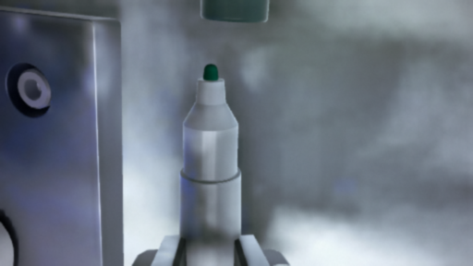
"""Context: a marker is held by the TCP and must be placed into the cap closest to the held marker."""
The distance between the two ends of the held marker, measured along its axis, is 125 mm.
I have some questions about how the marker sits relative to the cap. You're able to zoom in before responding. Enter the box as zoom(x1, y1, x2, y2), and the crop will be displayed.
zoom(120, 0, 300, 180)
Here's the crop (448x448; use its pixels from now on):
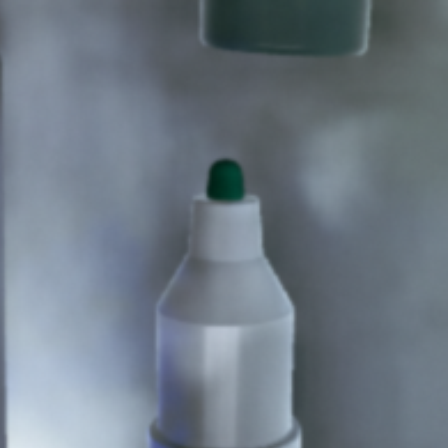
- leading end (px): (225,159)
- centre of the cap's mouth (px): (283,47)
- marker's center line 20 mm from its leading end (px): (224,341)
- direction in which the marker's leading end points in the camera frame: [0.02, -0.96, -0.29]
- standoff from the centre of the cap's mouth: 11.7 mm
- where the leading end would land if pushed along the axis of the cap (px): (229,45)

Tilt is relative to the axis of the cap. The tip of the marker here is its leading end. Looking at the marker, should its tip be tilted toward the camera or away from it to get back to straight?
toward

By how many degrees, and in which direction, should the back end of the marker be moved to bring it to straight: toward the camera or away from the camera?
2.6°, away from the camera

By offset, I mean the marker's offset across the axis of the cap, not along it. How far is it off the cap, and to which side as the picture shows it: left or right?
5.5 mm to the left

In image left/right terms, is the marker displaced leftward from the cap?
Yes

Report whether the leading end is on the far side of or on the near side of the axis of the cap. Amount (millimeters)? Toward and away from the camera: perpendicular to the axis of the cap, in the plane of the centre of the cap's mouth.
Hard to tell from this view: probably between 6.0 mm to the near side and 6.0 mm to the far side. I'd look again from closer, or from another side.

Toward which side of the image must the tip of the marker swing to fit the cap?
Right

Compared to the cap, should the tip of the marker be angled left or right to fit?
Right.
